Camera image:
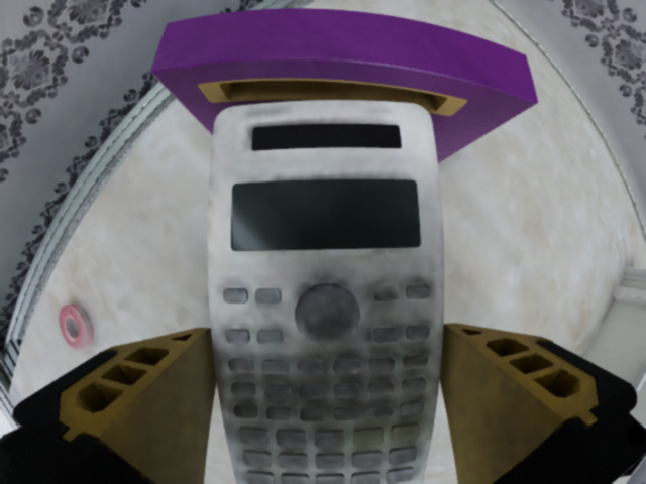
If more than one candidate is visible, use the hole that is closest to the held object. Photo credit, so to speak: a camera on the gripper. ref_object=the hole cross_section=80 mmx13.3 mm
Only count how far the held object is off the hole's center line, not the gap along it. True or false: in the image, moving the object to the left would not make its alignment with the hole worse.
False
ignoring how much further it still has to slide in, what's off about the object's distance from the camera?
it's too far
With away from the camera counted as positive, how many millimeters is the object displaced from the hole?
7 mm
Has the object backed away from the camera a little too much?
Yes
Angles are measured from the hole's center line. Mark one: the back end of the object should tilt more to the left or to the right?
left
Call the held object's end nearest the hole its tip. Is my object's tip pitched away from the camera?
Yes.
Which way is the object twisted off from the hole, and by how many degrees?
Counterclockwise, 2°
